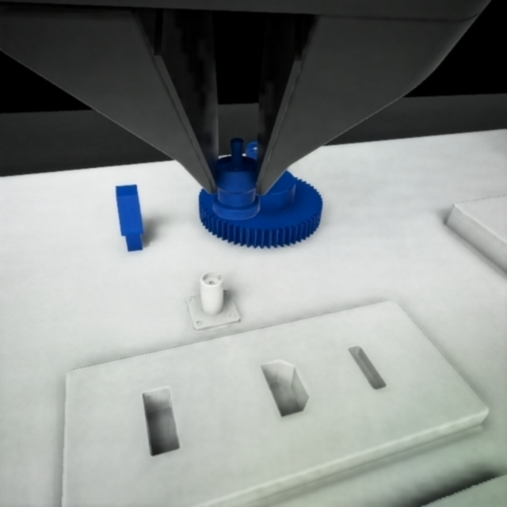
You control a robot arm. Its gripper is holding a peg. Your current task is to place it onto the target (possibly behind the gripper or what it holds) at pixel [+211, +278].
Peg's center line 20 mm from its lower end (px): (237, 145)
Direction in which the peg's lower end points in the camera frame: [-0.03, 0.82, 0.57]
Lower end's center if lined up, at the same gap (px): (209, 199)
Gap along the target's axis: 32 mm
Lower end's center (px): (236, 208)
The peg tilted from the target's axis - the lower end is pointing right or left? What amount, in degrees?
Right, 0.2°
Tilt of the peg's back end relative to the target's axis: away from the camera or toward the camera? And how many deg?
Away, 1.9°
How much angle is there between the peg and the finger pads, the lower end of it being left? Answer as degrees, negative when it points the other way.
0.0
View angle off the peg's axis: 61.4°
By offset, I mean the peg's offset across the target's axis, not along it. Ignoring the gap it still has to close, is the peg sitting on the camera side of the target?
Yes
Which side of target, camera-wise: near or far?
Near.
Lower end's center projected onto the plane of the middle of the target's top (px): (234, 288)
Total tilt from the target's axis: 2.0°
